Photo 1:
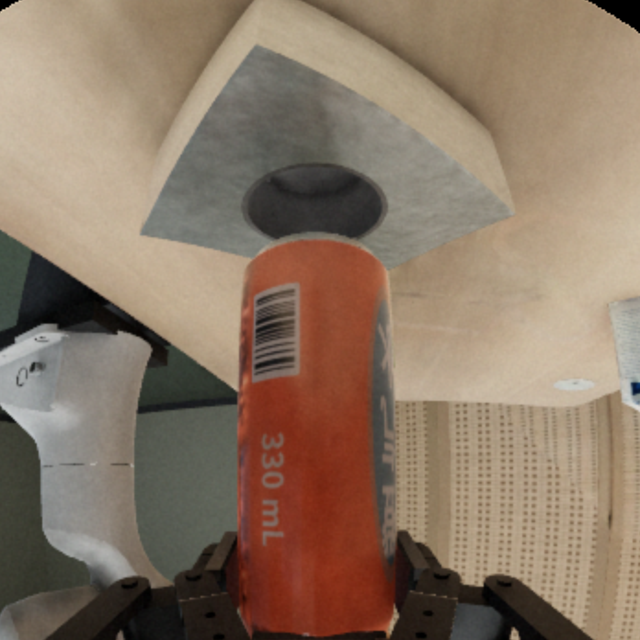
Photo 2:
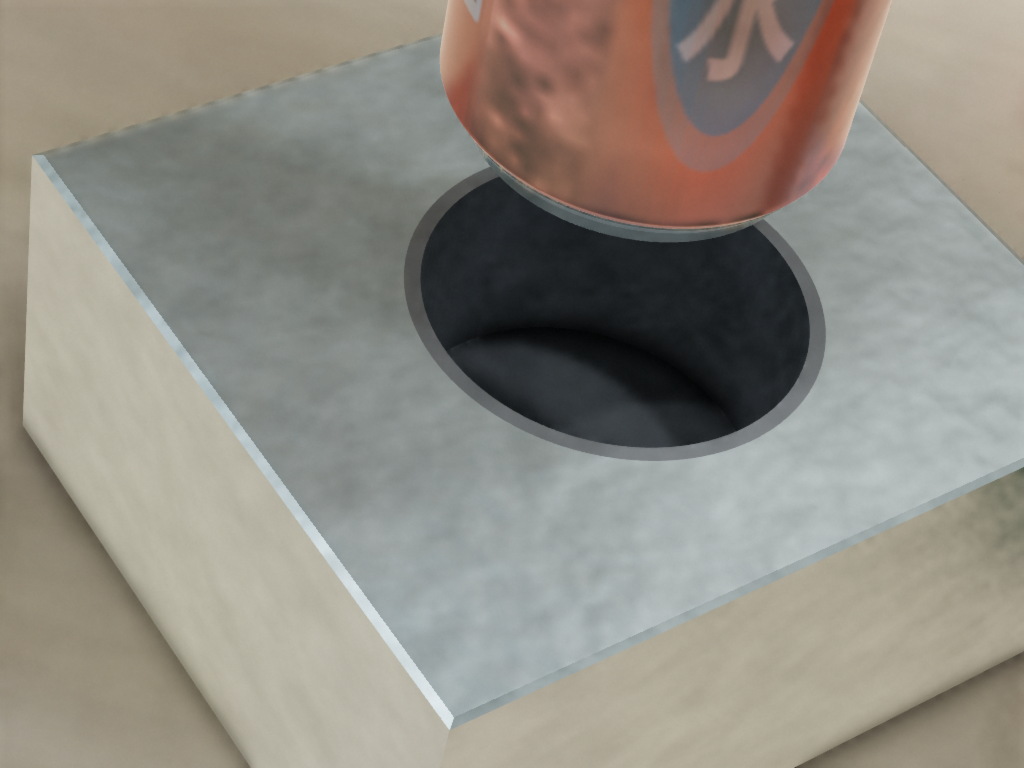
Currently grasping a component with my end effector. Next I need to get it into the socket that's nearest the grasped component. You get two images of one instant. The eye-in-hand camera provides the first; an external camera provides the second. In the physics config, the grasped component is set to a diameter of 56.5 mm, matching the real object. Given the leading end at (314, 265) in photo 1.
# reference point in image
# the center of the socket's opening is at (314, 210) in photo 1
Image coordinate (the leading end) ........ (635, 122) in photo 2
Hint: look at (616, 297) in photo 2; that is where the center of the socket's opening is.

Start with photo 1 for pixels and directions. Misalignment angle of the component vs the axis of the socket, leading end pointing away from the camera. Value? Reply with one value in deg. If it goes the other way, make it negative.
1

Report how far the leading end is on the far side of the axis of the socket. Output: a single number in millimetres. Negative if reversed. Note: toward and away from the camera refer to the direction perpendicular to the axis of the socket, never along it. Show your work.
Photo 1: leading end at (314, 265), socket at (314, 210)
Photo 2: leading end at (635, 122), socket at (616, 297)
Let g be the gap along the axis, d the offset away from photo 1's camera, and s the offset to the right in photo 1
s ≈ -0.4 mm
In photo 1 it looks 23.2 mm out along the axis: 0.77 g + 0.63 d = 23.2
In photo 2 it looks -3.9 mm across the axis (right is positive): 0.99 d + 0.13 s = -3.9
Solving: g = 33.3 mm, d = -3.9 mm
So: -3.9
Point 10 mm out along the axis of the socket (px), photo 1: (315, 227)
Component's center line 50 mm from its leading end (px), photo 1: (316, 380)
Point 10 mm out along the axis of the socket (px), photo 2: (629, 249)
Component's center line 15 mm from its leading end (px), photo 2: (656, 38)
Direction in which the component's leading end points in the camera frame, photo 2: [-0.15, 0.67, 0.72]
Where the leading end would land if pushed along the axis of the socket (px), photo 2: (590, 290)
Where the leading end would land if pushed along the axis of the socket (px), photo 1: (313, 205)
